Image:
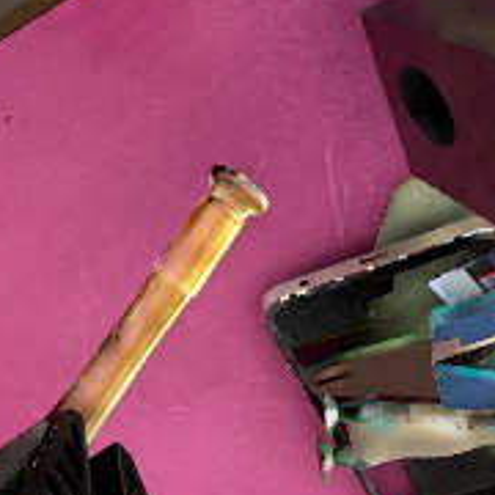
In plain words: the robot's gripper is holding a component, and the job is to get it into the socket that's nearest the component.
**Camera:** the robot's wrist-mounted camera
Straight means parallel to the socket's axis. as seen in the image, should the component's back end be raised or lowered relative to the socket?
it should be raised.
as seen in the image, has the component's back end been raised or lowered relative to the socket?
it's been lowered.
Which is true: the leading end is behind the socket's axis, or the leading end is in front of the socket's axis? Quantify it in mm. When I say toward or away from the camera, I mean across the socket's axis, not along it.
behind, 11.8 mm
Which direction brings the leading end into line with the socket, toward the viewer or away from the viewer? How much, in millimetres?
toward, 11.8 mm
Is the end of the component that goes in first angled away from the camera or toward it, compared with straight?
away
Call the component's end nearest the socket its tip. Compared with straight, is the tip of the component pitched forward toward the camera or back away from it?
The tip is pitched back away from the camera.
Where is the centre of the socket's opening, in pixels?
(425,106)
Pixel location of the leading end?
(242,182)
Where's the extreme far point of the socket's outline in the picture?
(409,114)
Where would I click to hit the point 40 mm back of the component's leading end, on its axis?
(114,364)
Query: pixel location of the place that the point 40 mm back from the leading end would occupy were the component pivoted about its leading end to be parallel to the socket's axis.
(50,281)
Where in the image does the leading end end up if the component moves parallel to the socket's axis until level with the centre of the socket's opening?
(397,102)
